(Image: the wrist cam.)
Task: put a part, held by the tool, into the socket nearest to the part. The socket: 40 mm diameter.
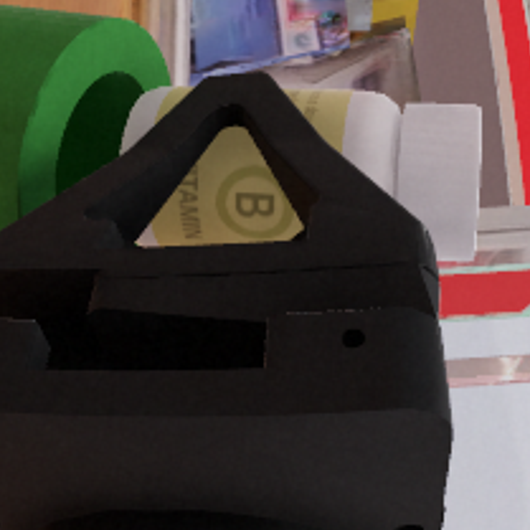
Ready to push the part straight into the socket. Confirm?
No. Swing the part's tail end 8.0 deg down in the image and 5.8 deg closer to the camera, pivoting on its leading end. Move the part 10 mm closer to the camera. Then push it straight in.
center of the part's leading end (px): [145, 168]
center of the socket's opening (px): [108, 160]
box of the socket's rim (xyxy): [55, 71, 152, 247]
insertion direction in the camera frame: [-0.89, -0.14, 0.44]
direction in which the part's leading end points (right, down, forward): [-0.94, -0.02, 0.33]
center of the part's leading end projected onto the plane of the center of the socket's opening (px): [130, 164]
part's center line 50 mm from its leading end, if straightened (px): [354, 210]
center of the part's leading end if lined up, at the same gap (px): [123, 163]
